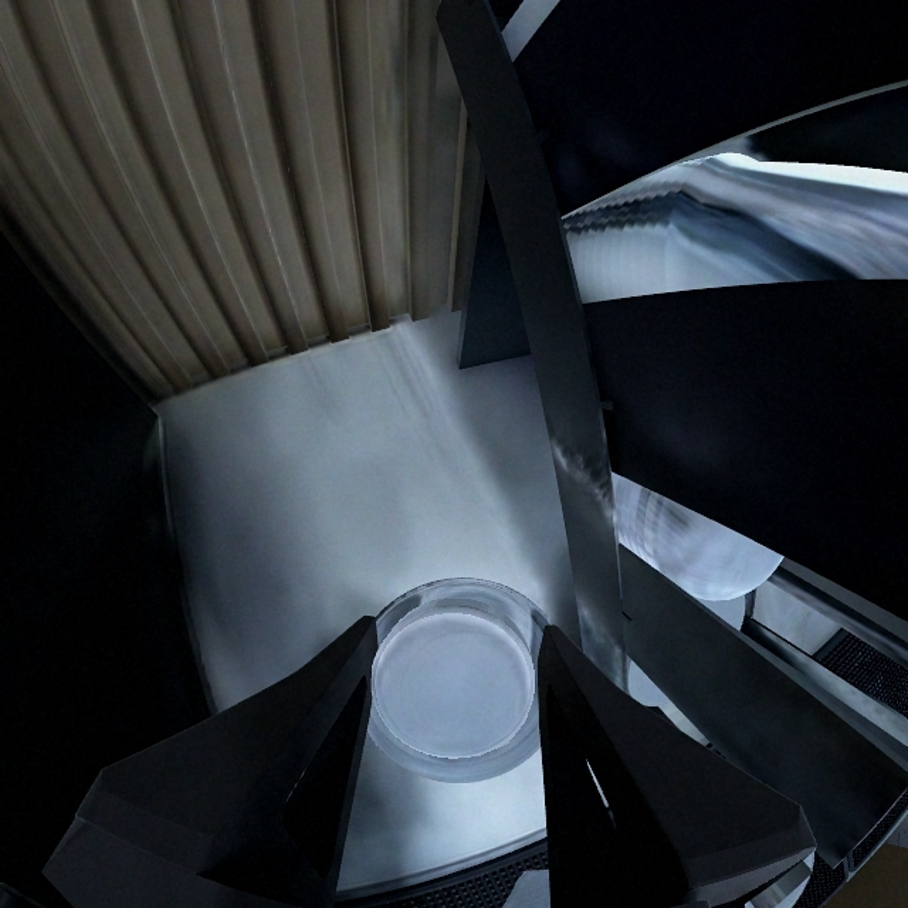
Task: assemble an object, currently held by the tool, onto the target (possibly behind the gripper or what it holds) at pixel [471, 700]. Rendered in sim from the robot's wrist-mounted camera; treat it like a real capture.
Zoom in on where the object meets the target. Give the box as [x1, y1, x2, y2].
[270, 500, 600, 830]
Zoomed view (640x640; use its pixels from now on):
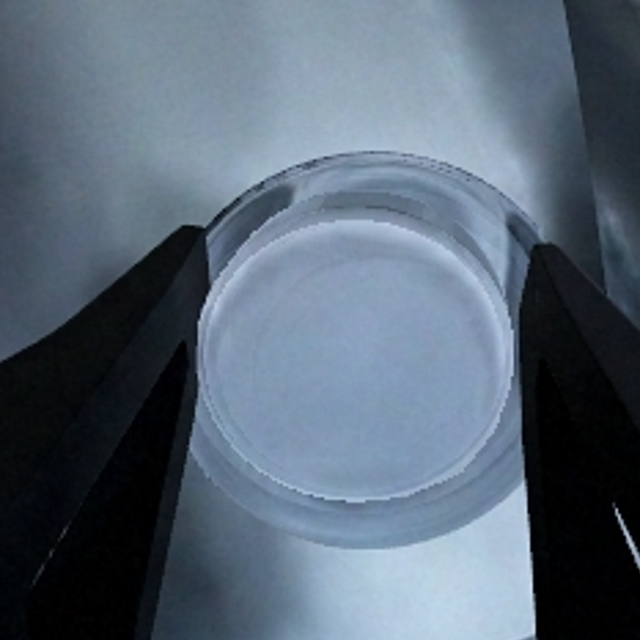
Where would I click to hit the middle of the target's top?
(390, 388)
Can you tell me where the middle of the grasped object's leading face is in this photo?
(361, 331)
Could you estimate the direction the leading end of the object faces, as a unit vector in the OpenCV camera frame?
[0.00, 0.27, 0.96]
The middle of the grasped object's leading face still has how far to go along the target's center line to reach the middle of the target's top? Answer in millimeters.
Hard to tell from nearly end-on: probably 0 to 14 mm. A side view would help.
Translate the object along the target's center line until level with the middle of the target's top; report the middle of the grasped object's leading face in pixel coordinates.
(356, 326)
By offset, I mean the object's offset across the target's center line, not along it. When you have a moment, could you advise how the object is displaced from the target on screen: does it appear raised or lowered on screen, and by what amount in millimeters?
Raised, 10.2 mm
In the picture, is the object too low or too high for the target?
It's too high in the picture.
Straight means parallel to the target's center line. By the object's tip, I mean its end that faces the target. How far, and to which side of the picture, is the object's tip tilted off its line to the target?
3.3° to the right
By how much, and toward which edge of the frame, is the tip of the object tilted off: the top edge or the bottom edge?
7.4° toward the top edge
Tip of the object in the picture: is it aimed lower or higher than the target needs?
higher
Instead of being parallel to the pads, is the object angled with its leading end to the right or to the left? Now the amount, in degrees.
Left, 1.0°
